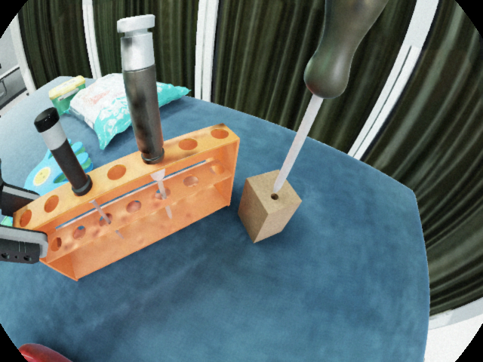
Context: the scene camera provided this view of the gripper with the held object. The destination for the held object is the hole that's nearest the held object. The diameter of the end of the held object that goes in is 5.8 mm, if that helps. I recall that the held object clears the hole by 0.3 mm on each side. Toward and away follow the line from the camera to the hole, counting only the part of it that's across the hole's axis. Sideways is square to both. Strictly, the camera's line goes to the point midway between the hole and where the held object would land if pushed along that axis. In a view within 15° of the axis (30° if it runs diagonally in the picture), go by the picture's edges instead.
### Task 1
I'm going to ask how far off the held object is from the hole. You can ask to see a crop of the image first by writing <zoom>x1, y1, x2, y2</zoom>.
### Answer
<zoom>220, 120, 320, 220</zoom>
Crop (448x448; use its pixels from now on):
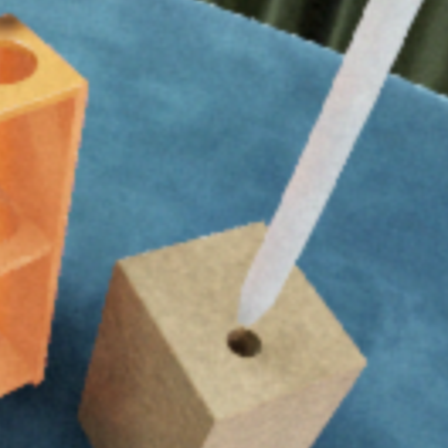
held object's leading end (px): [245, 319]
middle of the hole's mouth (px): [244, 342]
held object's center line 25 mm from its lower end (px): [297, 213]
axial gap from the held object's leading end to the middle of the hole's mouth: 6 mm
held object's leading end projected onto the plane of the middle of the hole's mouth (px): [235, 341]
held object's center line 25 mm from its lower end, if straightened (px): [291, 214]

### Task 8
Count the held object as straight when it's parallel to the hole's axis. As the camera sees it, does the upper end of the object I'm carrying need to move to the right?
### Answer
No

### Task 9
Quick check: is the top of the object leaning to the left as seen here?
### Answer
No.

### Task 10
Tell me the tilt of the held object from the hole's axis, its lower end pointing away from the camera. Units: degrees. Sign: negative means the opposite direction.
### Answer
-1
